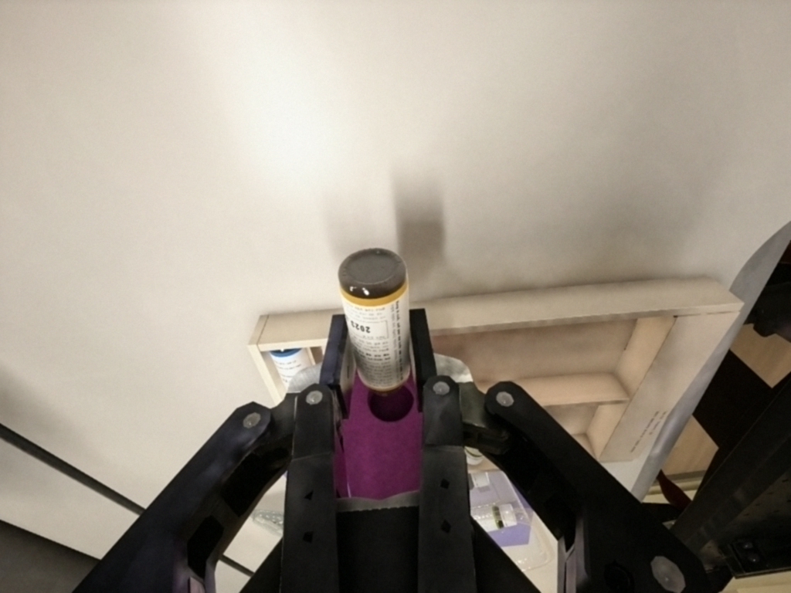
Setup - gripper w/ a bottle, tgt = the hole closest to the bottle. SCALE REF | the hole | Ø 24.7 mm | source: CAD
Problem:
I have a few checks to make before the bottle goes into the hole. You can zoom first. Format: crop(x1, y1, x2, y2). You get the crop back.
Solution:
crop(300, 200, 540, 440)
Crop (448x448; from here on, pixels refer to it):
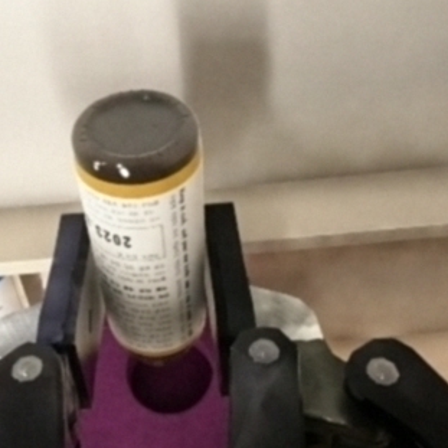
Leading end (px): (160, 337)
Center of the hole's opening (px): (169, 369)
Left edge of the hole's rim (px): (126, 381)
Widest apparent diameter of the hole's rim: 88 px
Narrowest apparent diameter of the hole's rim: 84 px
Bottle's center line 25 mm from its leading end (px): (153, 277)
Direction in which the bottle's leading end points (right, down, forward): [0.05, 0.71, 0.70]
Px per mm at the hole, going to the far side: 3.4
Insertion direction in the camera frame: [0.08, 0.59, 0.80]
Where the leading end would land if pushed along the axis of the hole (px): (168, 369)

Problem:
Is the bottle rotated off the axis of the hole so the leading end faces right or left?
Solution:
Left

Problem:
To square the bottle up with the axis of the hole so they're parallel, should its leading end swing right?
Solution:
Yes

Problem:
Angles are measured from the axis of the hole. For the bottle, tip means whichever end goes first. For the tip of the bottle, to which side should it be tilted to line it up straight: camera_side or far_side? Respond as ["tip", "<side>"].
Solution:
["tip", "far_side"]

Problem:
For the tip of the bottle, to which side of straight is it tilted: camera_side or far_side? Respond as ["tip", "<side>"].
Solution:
["tip", "camera_side"]
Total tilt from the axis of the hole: 9 degrees
